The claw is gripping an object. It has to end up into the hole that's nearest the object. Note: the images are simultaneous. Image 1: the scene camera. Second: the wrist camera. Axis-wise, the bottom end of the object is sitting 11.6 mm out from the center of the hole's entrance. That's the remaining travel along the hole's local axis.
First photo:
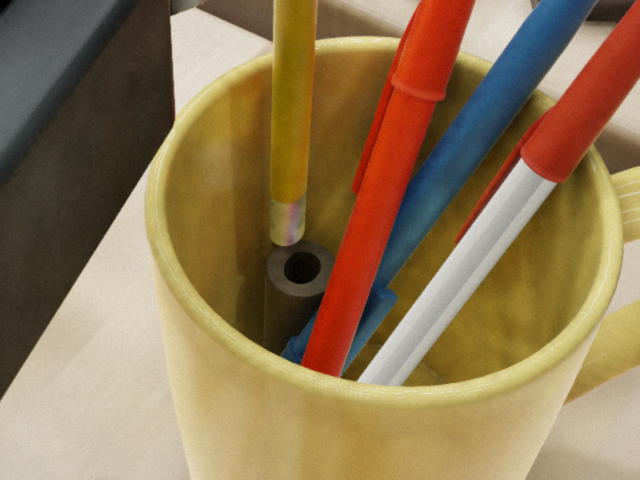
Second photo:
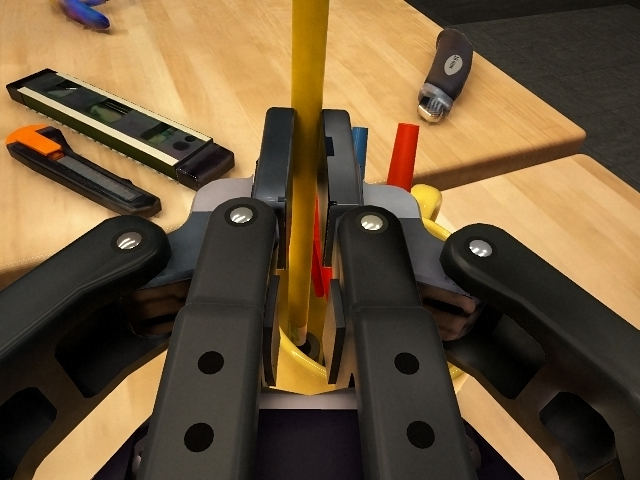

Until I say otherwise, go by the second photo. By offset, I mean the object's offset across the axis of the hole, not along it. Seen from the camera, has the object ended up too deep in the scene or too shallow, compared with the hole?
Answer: Too shallow
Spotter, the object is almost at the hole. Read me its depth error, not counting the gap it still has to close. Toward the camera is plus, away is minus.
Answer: +3.2 mm
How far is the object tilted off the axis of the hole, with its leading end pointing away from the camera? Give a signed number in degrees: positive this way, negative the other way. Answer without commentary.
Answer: 1
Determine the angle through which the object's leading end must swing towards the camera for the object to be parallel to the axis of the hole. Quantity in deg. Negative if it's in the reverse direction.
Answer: 1
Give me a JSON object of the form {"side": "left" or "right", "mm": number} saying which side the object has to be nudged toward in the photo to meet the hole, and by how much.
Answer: {"side": "right", "mm": 2.4}
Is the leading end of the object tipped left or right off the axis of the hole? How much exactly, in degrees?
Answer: 1° right
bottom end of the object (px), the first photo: (286, 233)
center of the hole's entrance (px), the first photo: (302, 267)
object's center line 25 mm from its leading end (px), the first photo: (289, 154)
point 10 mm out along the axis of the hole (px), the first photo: (304, 240)
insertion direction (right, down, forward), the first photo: [-0.06, 0.63, 0.77]
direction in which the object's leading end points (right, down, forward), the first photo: [-0.05, 0.63, 0.77]
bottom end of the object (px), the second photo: (296, 338)
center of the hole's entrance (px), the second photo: (301, 346)
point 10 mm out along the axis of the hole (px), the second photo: (302, 334)
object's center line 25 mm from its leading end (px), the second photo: (298, 304)
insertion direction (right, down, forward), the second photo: [-0.07, 0.69, 0.72]
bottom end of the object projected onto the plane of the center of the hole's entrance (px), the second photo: (296, 352)
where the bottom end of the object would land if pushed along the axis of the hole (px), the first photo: (284, 266)
